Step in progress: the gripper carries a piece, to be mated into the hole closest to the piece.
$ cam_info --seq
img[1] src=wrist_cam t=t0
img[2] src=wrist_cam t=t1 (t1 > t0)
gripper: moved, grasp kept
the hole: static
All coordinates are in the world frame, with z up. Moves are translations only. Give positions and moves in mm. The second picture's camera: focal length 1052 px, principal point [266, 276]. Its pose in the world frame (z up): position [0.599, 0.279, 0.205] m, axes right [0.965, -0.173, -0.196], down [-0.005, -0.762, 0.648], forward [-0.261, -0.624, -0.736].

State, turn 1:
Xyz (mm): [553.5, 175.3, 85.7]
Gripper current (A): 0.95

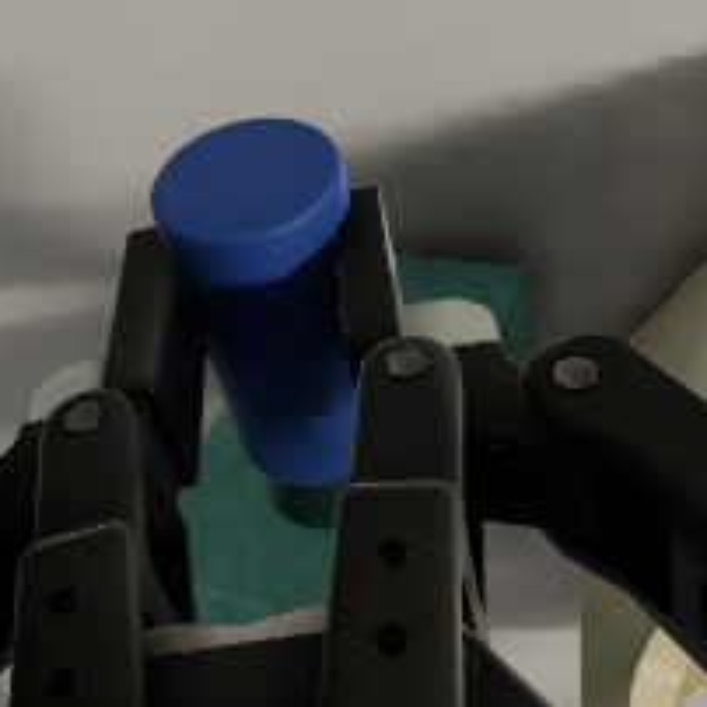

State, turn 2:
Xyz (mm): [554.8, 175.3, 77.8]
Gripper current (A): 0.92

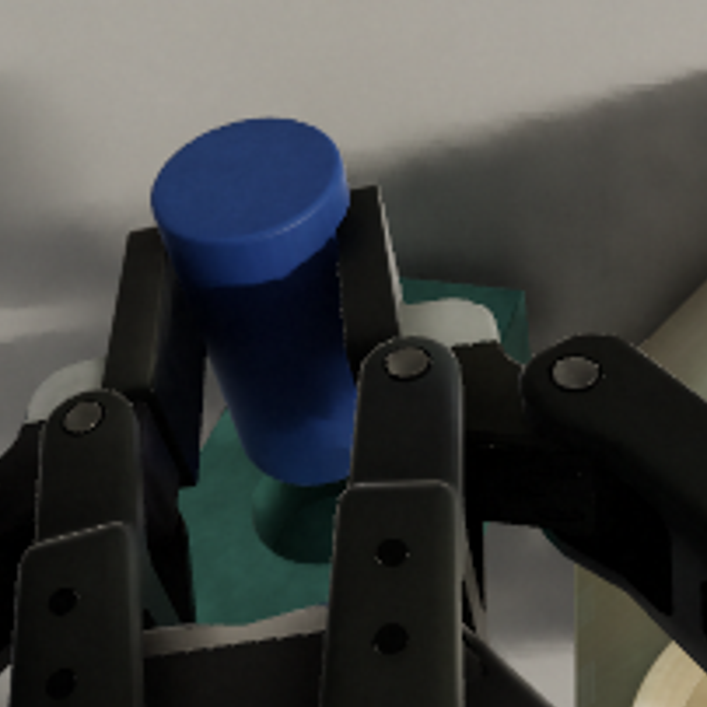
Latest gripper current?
0.92 A

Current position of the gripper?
[554.8, 175.3, 77.8]

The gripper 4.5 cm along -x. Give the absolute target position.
[509.8, 175.3, 77.8]

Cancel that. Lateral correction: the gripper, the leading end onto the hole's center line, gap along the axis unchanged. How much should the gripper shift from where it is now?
[-2.6, -0.1, 1.1]
